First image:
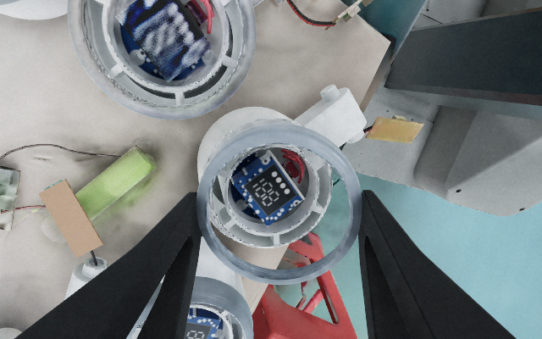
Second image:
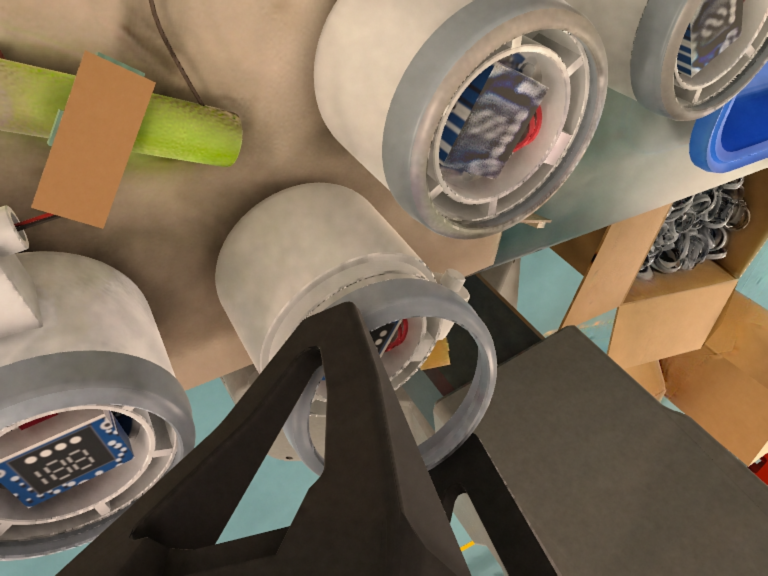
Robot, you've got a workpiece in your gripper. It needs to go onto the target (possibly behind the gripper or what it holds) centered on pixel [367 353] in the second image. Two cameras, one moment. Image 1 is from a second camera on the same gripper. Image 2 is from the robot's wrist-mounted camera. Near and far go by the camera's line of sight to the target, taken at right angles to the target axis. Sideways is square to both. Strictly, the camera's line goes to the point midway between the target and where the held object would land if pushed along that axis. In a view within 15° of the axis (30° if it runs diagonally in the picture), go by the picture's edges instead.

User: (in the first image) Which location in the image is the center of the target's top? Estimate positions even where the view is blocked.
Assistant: [273, 192]
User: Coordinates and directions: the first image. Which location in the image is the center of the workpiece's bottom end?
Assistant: [279, 202]
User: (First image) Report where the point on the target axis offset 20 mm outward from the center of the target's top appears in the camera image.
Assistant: [286, 212]
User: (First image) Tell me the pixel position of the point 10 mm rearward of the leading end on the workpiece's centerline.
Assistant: [278, 213]
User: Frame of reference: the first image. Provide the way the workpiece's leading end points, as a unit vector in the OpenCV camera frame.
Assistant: [0.06, -0.28, 0.96]
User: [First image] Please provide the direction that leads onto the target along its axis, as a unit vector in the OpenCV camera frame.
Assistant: [-0.22, -0.29, 0.93]
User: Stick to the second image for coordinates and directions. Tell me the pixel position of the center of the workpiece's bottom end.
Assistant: [386, 379]
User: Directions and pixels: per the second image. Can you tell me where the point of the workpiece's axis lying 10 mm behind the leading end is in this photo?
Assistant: [401, 400]
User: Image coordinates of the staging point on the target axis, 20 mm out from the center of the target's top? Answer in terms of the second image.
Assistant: [404, 404]
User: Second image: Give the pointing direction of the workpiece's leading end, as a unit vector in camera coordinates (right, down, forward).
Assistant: [-0.38, -0.42, 0.82]
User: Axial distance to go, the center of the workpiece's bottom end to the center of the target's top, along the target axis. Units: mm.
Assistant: 11 mm
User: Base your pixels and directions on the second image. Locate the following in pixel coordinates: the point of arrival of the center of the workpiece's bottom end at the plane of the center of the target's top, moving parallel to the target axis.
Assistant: [367, 352]
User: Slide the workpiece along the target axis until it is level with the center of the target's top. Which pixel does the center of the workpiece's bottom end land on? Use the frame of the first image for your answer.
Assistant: [272, 192]
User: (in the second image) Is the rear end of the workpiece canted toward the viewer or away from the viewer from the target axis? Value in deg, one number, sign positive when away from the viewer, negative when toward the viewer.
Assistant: -16.3
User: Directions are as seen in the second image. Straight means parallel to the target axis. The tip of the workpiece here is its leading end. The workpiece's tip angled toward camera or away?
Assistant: away
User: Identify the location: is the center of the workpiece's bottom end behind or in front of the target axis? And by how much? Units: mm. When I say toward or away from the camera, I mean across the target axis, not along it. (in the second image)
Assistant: 0 mm
